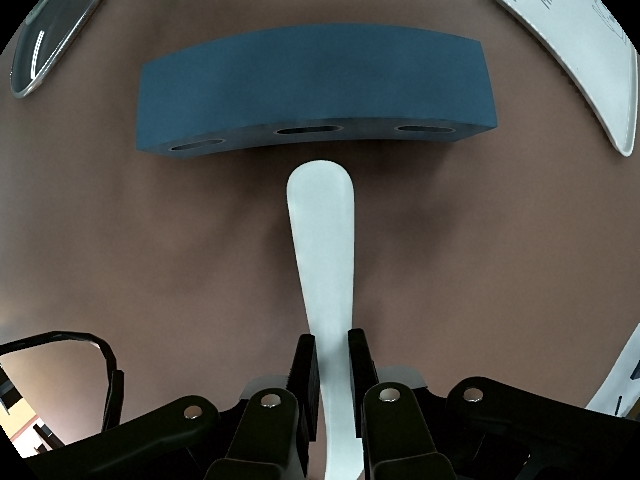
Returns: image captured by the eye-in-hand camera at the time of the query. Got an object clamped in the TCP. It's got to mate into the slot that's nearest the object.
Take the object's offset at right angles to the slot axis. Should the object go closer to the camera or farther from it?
Farther

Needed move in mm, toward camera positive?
-8.7 mm

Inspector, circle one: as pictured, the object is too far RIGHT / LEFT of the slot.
Right

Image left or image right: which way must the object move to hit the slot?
Image left

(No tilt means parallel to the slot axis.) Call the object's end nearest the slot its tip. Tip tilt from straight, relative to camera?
10° away from the camera.

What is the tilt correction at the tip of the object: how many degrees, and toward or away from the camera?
10° toward the camera
